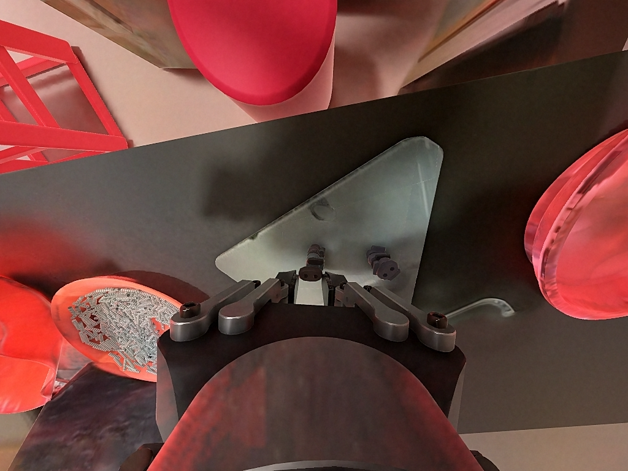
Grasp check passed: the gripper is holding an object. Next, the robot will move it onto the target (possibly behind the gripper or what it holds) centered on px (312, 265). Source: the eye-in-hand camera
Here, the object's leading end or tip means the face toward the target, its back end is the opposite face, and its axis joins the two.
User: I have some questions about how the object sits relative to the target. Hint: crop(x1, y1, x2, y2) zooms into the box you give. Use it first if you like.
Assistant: crop(240, 230, 340, 330)
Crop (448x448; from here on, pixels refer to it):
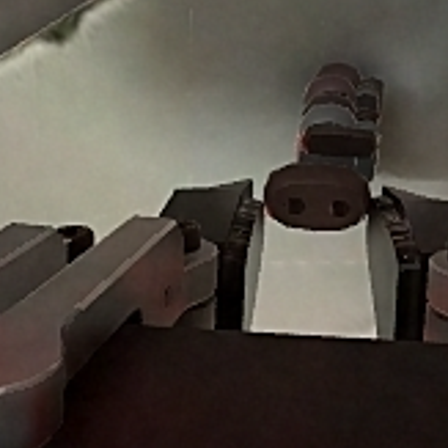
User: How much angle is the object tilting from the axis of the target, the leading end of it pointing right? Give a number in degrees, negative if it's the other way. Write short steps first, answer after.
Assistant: Leading end at (317, 185)
10 mm back along its center line: (317, 216)
If it were straight, that would be at (316, 215)
The difference has a component of 1.0 px right
At about 5.04 px/mm, that's 1.0 / 5.04 = 0.2 mm
Its back end leans asin(0.2 / 10) = 1° that way, so its leading end points left
So: -1
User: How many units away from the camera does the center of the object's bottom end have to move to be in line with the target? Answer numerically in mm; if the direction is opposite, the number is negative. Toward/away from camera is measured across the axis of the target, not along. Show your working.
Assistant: Leading end at (317, 185), target at (326, 159)
Gap along the axis ≈ 9.6 mm
Pushed straight on, it lands at (318, 160)
Its miss has a component of 1.4 px farther from the camera
Scale that way ≈ 3.86 px/mm
Offset = 1.4 / 3.86 = 0.4 mm
So: -0.4
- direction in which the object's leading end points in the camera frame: [-0.01, -0.44, 0.90]
